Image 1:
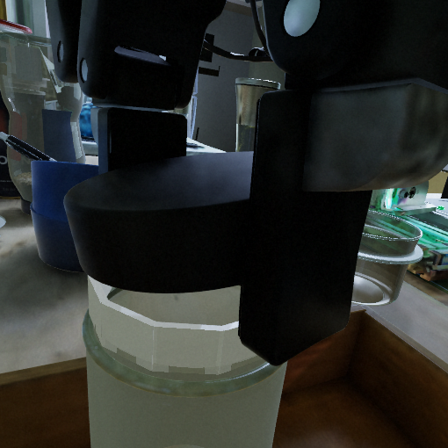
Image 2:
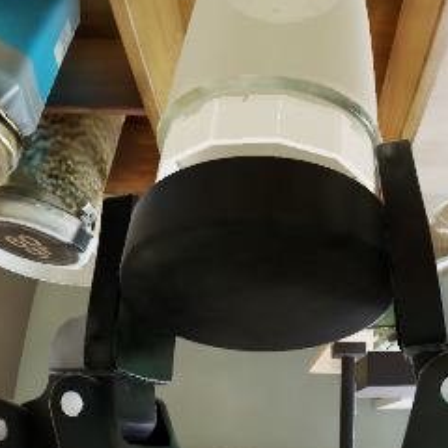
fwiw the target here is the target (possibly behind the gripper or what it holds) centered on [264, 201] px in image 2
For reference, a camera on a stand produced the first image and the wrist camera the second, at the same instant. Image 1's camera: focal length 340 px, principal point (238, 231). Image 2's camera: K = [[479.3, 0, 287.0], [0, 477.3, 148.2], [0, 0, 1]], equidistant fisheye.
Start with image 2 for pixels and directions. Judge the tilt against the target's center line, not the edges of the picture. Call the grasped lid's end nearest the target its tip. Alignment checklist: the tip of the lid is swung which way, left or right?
left
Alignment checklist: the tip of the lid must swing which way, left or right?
right
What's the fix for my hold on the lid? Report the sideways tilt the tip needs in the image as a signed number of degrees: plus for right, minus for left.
1.5°
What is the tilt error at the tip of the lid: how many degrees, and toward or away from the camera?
11.9° away from the camera
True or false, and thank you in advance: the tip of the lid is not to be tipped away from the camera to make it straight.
True
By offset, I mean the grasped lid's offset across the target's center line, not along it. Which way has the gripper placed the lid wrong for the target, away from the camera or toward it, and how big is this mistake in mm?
Away from the camera, 1 mm.
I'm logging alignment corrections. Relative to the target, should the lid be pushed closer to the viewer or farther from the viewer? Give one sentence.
It should be pushed closer to the viewer.
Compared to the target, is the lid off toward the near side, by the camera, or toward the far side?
Toward the far side, 1 mm.
